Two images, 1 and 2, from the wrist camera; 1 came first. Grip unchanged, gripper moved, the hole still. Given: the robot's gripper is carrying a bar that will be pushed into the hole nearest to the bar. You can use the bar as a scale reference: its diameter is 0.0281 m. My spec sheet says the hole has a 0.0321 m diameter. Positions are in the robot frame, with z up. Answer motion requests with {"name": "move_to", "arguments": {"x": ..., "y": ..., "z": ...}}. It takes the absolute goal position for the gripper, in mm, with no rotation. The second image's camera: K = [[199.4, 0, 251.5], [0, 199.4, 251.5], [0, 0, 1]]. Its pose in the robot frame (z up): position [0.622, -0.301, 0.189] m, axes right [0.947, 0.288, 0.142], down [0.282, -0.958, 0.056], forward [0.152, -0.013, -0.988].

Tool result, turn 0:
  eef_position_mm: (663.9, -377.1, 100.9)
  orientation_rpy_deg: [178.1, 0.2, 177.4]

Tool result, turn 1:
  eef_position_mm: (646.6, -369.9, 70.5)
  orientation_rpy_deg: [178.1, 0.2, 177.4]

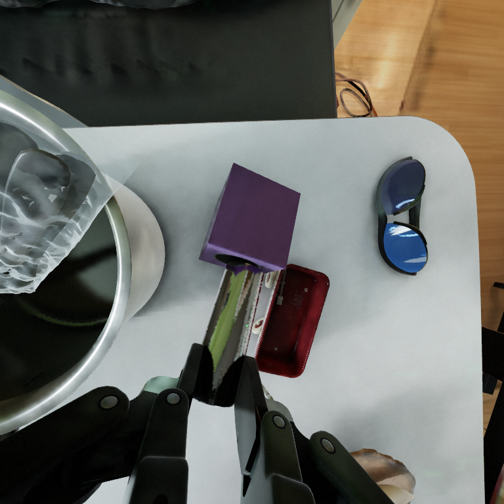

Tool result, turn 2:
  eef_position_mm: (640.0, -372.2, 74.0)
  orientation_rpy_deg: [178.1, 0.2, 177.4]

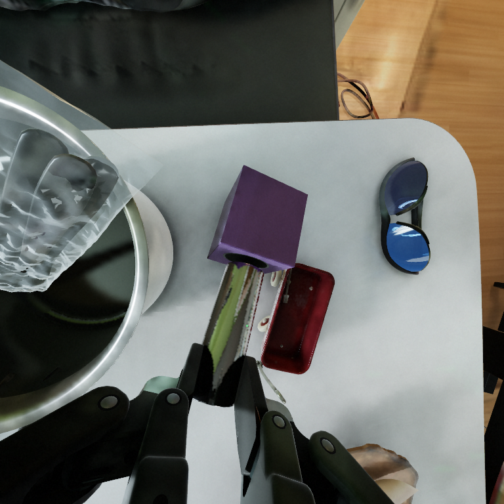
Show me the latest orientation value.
[178.1, 0.2, 177.4]

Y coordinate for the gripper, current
-372.2 mm

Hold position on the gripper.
{"name": "move_to", "arguments": {"x": 640.0, "y": -372.2, "z": 74.0}}
